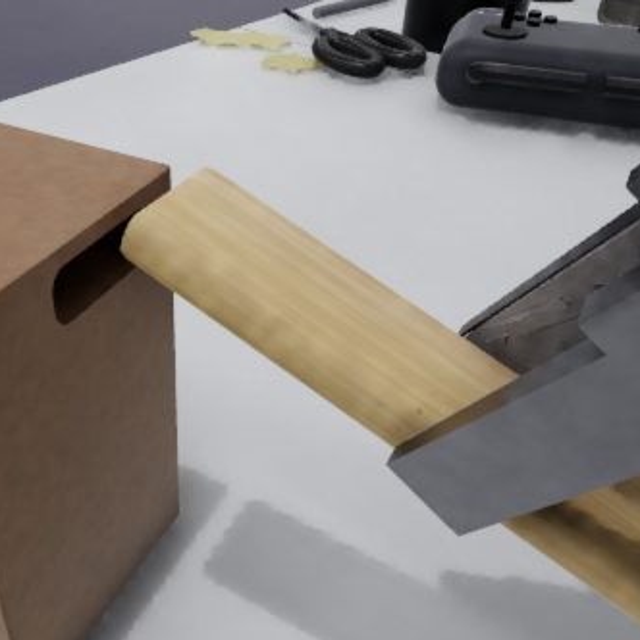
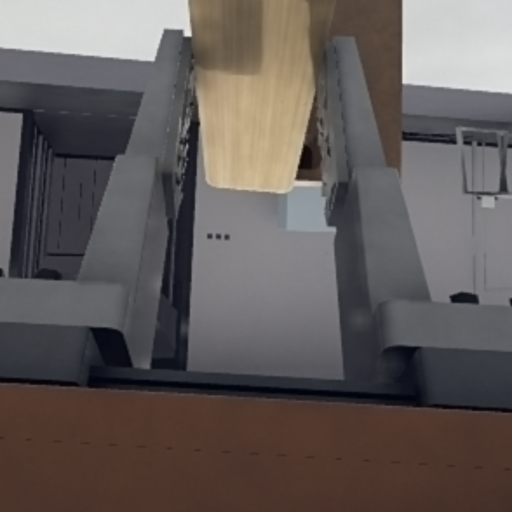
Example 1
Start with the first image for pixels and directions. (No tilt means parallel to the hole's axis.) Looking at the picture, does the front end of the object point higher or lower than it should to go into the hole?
higher
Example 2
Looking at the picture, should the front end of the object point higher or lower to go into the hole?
lower
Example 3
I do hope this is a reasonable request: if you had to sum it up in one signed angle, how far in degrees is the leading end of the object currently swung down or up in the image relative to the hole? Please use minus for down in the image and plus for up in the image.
+18°
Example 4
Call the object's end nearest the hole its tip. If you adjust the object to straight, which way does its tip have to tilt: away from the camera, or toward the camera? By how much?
Away from the camera, 12 degrees
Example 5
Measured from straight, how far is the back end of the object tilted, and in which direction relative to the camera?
12°, away from the camera
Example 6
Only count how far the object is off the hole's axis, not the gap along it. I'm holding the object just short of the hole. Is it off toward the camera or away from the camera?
It's off away from the camera.
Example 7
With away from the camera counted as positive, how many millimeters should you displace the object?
-1.9 mm
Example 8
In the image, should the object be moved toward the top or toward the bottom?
Bottom
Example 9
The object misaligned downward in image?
No
